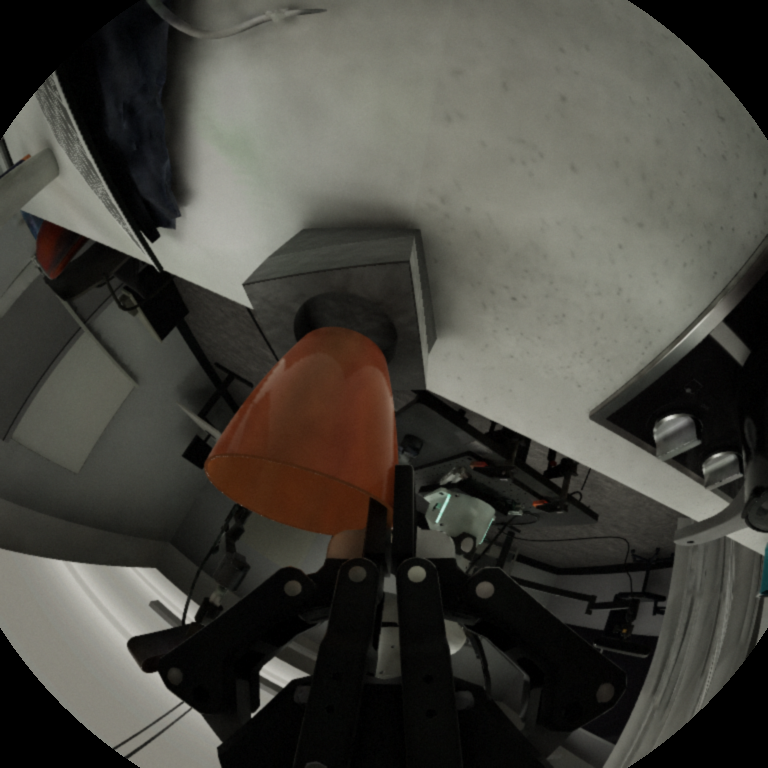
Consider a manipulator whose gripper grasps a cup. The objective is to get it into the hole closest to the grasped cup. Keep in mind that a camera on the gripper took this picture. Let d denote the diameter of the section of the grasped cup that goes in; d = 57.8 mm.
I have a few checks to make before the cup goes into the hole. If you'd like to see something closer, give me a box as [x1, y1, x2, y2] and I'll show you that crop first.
[140, 210, 470, 540]
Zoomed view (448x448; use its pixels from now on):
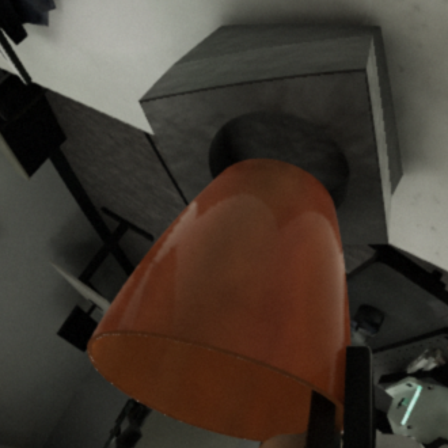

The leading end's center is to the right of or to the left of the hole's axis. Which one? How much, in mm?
right, 3.1 mm

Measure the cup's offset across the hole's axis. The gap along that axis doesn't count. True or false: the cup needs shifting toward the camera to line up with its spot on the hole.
True

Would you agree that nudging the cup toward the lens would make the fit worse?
No
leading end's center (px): (273, 207)
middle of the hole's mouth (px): (277, 173)
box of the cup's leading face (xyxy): [213, 156, 336, 249]
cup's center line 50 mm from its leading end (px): (238, 316)
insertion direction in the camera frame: [0.14, -0.73, 0.67]
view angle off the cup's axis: 46°
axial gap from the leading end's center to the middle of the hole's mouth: 13.9 mm
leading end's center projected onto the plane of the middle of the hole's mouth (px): (281, 184)
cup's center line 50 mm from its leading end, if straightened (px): (237, 316)
